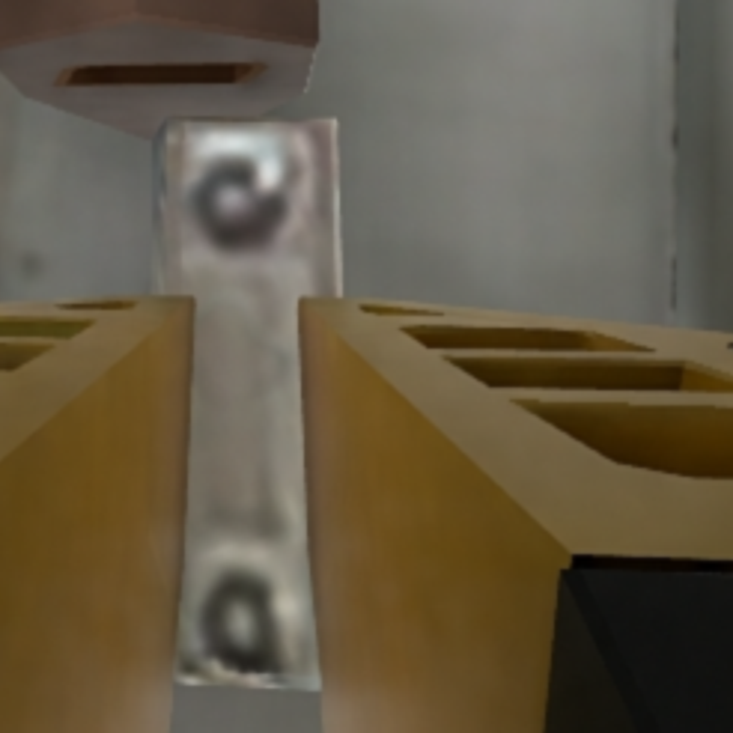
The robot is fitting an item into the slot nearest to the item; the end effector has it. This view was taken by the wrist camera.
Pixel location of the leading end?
(242, 118)
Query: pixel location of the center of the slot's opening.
(155, 74)
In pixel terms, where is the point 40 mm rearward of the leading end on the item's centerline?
(246, 604)
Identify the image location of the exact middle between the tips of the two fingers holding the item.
(241, 360)
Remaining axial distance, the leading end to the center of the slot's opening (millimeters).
5.0 mm
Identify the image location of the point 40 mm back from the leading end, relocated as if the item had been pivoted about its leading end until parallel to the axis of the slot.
(247, 601)
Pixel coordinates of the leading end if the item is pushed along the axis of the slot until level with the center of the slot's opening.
(241, 65)
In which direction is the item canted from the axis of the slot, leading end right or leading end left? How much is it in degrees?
0°
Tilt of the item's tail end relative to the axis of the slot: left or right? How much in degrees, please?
0°
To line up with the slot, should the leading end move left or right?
left
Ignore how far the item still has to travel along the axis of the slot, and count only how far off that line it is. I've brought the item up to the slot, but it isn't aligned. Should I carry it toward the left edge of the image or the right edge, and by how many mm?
The left edge, 8.0 mm
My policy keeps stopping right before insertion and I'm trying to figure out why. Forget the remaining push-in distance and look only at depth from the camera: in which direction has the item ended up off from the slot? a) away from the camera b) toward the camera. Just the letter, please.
b
